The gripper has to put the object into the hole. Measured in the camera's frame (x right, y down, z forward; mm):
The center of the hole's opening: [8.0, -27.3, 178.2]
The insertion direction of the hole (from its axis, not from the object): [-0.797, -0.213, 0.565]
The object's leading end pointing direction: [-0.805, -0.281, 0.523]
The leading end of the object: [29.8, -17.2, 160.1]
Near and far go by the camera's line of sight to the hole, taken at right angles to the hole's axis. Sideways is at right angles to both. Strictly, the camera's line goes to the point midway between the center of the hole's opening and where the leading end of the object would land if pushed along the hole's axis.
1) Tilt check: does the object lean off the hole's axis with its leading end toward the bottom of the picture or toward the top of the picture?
up

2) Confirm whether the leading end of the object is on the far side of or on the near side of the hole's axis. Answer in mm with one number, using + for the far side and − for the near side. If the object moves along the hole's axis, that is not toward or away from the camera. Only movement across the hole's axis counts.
-2.2

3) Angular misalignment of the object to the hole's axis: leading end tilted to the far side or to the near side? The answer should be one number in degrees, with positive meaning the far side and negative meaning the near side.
-2

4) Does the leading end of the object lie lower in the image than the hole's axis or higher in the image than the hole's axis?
lower
